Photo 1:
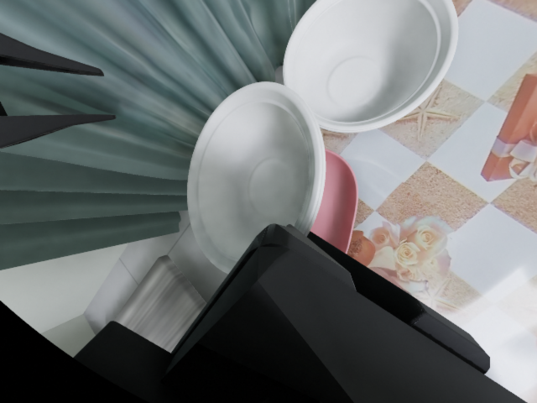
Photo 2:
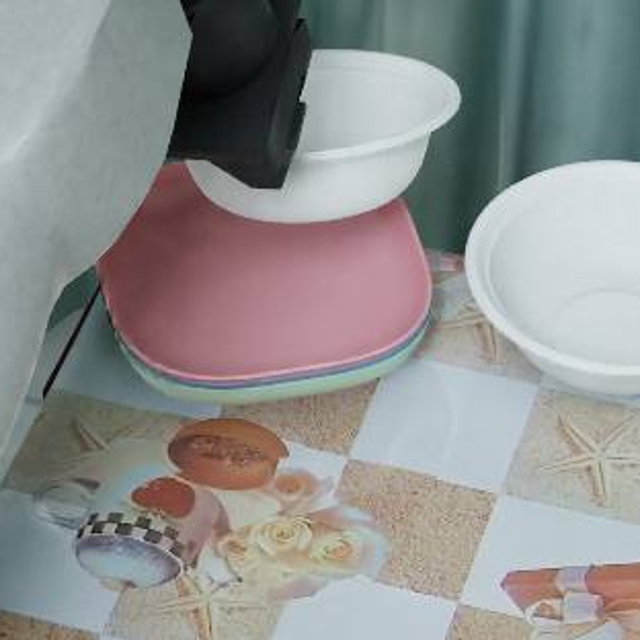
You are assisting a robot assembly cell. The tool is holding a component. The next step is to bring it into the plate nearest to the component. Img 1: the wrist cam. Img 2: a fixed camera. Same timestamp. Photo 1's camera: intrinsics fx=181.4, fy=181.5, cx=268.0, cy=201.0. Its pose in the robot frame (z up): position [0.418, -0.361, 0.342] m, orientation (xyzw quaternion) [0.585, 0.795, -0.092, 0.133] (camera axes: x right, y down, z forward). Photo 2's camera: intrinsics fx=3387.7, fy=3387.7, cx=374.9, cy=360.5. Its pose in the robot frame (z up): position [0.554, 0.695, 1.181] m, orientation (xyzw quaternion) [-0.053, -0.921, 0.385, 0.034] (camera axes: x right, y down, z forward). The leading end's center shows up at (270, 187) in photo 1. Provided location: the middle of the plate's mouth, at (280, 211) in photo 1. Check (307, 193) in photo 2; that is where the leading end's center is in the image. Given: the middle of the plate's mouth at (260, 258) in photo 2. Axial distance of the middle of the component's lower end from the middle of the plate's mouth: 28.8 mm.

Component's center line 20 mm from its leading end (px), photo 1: (255, 184)
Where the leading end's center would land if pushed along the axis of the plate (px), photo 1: (278, 189)
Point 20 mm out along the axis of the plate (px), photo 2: (260, 224)

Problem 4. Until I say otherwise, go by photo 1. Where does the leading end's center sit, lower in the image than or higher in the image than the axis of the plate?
Higher

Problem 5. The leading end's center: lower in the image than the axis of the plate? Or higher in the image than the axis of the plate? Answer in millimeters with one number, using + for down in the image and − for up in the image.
-23.5
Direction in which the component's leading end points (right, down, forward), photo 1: [0.64, 0.07, 0.77]

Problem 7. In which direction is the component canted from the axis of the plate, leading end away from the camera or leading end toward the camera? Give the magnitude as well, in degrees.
21 degrees toward

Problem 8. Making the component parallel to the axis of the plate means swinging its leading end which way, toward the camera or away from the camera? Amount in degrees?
21 degrees away

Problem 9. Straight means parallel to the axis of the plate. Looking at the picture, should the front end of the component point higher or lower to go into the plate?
higher

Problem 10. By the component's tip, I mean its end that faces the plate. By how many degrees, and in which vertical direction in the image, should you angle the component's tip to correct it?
5° up
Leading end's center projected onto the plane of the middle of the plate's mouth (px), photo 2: (307, 241)

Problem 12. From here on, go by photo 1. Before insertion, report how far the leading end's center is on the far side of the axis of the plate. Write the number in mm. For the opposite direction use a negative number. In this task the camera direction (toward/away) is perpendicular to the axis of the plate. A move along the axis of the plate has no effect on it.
1.5

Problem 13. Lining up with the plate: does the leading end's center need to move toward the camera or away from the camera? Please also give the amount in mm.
1.5 mm toward
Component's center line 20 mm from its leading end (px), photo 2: (305, 150)

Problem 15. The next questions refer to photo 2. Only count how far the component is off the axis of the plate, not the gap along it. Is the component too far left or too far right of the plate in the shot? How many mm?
Right, 20.8 mm

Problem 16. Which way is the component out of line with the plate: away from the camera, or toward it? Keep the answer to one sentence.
It is out of line away from the camera.

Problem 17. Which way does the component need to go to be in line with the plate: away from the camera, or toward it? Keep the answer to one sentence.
It needs to go toward the camera.
